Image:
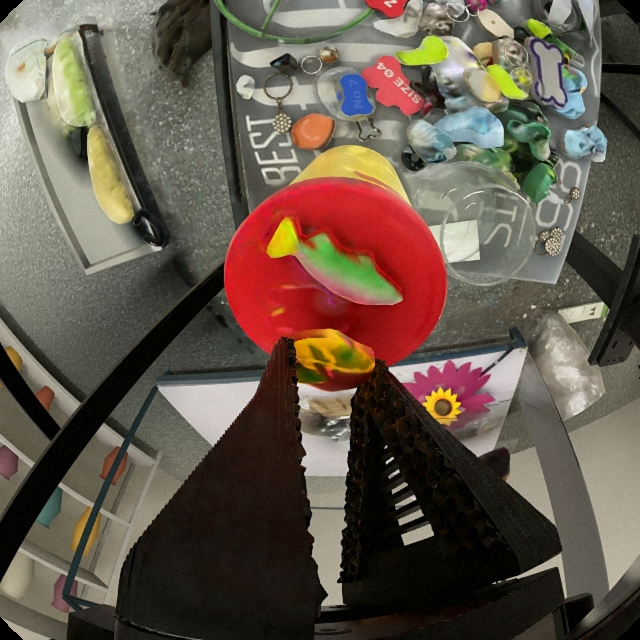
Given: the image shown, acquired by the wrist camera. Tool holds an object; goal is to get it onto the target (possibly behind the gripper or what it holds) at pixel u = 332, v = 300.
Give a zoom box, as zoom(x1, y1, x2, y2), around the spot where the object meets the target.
zoom(90, 80, 460, 450)
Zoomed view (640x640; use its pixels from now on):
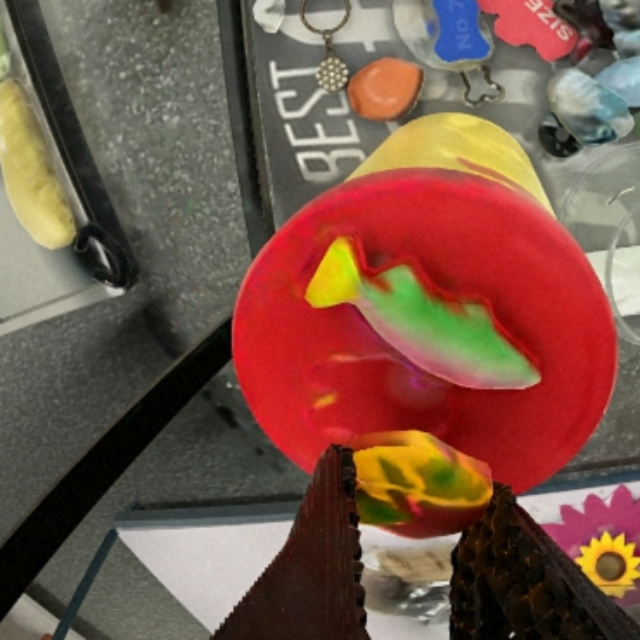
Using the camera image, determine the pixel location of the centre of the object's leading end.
[409, 480]
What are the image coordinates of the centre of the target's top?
[419, 382]
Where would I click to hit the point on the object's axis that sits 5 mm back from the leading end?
[408, 499]
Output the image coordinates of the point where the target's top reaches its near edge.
[446, 185]
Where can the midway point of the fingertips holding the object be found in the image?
[407, 488]
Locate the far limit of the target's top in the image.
[401, 511]
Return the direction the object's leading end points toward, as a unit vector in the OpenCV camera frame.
[0.05, -0.63, 0.78]
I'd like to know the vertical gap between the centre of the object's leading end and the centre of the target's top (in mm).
22 mm
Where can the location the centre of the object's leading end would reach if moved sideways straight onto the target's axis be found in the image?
[409, 451]
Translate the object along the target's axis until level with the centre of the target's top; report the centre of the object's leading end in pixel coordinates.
[419, 409]
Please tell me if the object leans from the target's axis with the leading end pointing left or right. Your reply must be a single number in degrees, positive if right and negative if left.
-4
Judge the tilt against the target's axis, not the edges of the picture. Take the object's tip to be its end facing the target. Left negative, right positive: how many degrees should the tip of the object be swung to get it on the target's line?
4°
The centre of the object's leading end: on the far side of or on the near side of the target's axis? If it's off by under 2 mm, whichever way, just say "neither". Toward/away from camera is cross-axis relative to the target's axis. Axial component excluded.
Far side
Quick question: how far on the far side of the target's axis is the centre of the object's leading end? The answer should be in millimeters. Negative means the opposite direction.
8
